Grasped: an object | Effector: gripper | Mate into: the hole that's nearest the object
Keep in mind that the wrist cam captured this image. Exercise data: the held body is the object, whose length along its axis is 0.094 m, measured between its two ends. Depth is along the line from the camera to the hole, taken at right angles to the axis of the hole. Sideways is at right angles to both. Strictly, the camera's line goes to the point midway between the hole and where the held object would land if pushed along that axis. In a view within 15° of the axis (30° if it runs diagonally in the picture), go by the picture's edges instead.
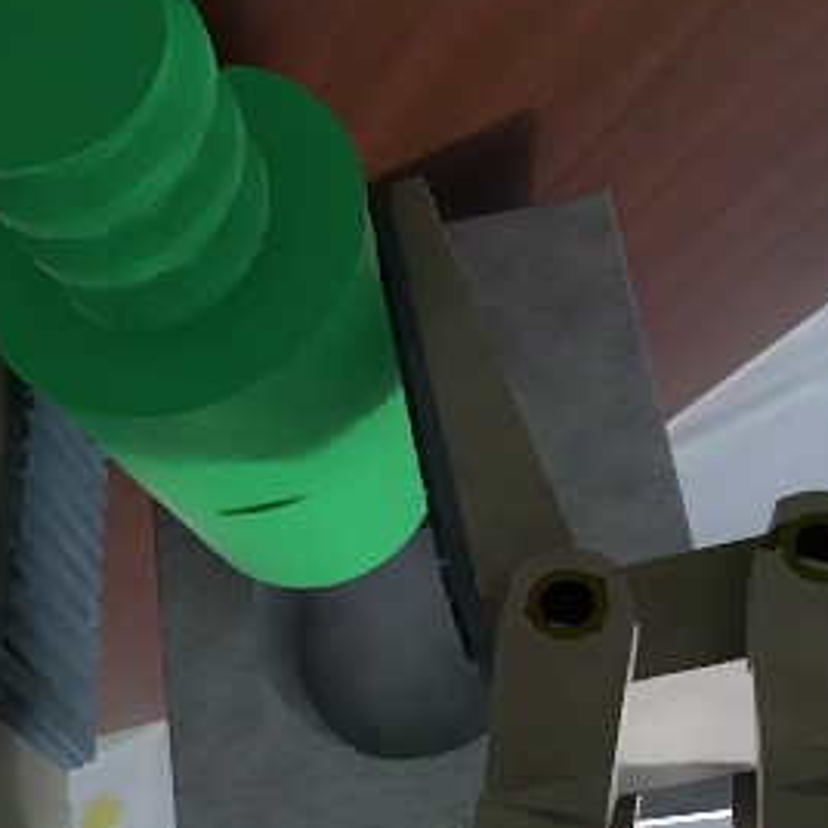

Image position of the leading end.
(310,462)
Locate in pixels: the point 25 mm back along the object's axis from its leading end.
(270,398)
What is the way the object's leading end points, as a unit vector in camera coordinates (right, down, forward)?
[0.21, 0.32, 0.92]
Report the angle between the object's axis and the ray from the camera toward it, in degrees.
24.9
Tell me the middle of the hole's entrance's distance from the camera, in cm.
16.1 cm
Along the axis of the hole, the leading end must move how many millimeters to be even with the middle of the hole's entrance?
Unclear when looking along the axis: roughly 0 to 9 mm. A look from the side would help.
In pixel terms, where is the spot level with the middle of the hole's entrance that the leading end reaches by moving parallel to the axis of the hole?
(313,465)
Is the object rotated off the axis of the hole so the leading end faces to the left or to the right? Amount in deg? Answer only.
0.9° right
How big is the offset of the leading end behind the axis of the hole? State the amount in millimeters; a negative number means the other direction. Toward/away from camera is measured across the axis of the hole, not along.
27
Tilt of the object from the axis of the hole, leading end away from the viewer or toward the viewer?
Toward
